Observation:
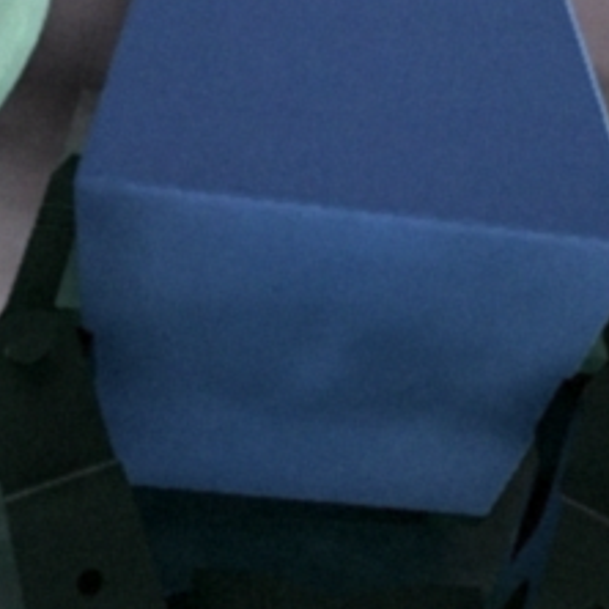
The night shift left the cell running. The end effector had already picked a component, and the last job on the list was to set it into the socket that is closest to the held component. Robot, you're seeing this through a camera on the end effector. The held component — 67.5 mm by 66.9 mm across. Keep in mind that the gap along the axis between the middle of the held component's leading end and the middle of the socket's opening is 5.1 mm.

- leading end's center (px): [299, 329]
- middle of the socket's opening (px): [293, 340]
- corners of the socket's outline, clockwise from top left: [144, 192], [444, 217], [482, 527], [86, 508]
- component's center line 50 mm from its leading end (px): [342, 144]
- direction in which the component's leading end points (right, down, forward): [-0.15, 0.74, 0.66]
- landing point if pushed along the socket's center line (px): [296, 342]
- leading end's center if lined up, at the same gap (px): [296, 326]
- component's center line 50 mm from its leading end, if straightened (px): [336, 157]
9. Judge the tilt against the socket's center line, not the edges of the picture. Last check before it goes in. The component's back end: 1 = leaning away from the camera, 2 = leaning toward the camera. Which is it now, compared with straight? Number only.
1
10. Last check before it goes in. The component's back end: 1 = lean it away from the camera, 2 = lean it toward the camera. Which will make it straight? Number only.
2
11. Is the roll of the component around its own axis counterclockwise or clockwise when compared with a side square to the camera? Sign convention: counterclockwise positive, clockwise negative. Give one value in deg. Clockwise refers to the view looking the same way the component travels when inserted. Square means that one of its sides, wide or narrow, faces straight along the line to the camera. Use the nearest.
9
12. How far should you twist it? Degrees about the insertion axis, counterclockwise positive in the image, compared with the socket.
+2
